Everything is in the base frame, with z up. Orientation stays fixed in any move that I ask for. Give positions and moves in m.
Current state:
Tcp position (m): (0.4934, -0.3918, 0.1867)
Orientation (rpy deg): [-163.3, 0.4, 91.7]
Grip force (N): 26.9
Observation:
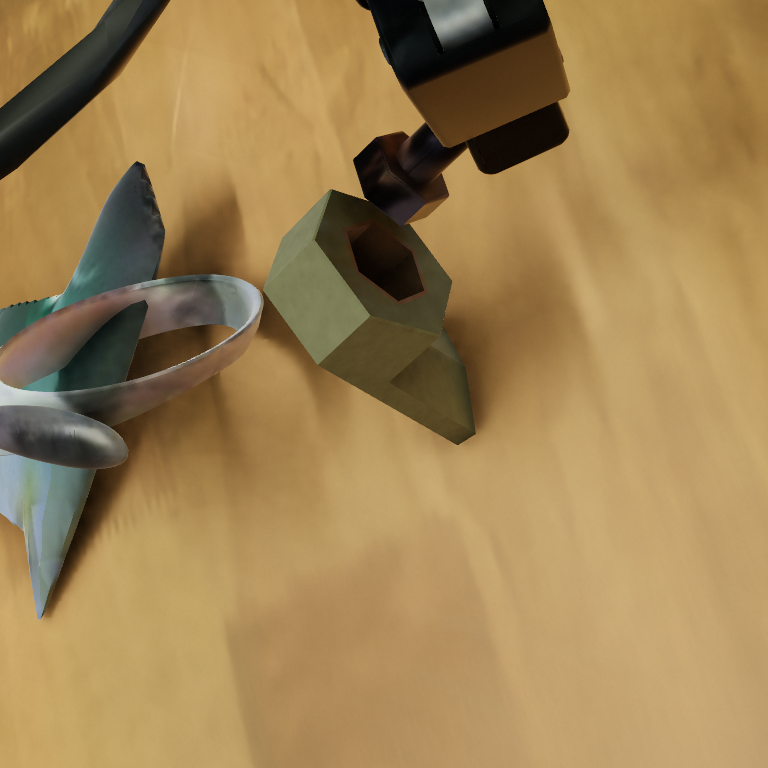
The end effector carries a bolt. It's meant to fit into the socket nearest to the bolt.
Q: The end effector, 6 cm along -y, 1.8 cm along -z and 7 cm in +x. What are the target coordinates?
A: (0.5634, -0.4518, 0.1687)
